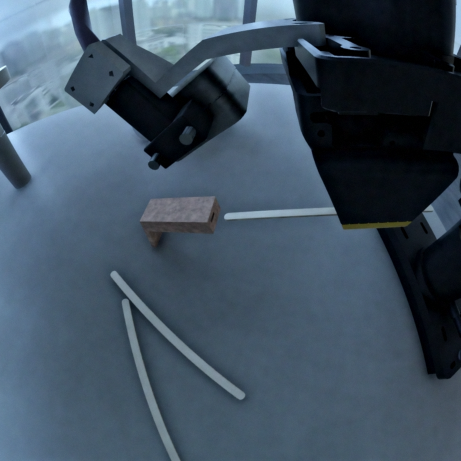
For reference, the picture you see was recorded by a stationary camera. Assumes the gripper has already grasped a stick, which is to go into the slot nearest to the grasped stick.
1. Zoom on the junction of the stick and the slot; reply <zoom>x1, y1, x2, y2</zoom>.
<zoom>190, 150, 290, 250</zoom>
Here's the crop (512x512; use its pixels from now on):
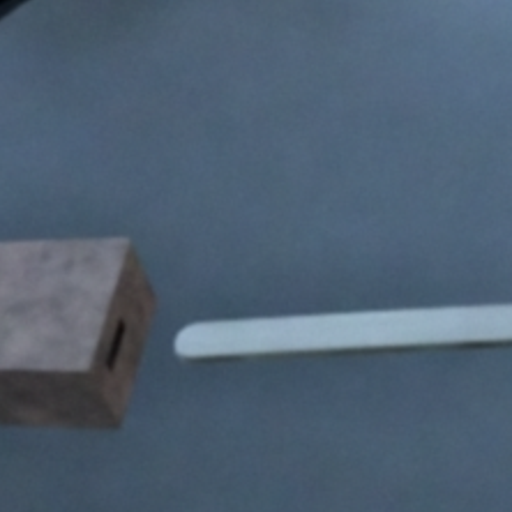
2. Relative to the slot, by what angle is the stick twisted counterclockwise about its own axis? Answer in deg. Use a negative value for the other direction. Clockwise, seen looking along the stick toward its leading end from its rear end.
-11
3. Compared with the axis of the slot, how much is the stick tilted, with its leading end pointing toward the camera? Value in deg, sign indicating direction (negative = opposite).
+4
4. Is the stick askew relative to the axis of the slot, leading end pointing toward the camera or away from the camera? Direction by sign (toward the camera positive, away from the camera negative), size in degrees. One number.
+4
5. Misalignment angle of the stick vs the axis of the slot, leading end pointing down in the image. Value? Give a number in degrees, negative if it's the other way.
+4
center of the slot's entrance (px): (115, 345)
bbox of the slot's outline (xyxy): [105, 316, 125, 374]
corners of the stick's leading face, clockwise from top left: (178, 325), (181, 333), (173, 363), (170, 355)
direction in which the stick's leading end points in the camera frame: [-0.97, 0.04, 0.26]
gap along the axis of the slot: 8.1 mm
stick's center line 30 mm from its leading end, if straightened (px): (420, 347)
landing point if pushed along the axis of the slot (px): (114, 343)
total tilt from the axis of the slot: 5 degrees
